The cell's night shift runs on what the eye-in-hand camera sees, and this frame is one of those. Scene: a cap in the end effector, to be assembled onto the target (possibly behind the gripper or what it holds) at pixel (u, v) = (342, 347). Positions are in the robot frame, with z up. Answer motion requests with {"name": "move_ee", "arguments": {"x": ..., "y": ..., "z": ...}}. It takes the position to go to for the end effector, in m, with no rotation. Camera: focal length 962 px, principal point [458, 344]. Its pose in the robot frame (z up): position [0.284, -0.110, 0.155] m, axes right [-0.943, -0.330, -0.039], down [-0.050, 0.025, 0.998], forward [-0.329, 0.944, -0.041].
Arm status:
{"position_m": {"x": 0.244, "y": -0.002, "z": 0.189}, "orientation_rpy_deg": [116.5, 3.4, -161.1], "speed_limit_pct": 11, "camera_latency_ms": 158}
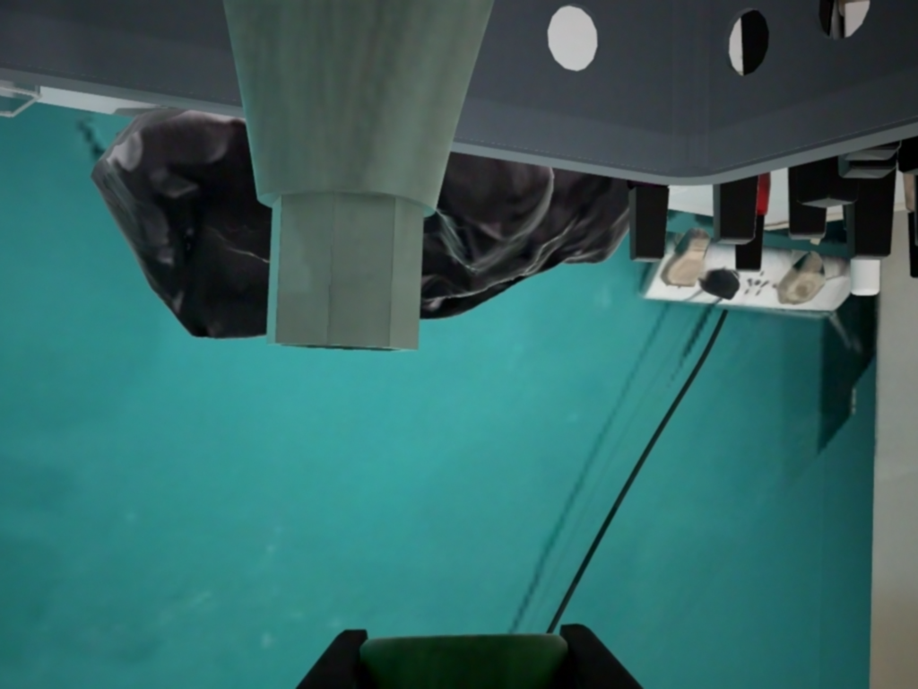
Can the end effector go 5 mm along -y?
{"name": "move_ee", "arguments": {"x": 0.244, "y": -0.007, "z": 0.189}}
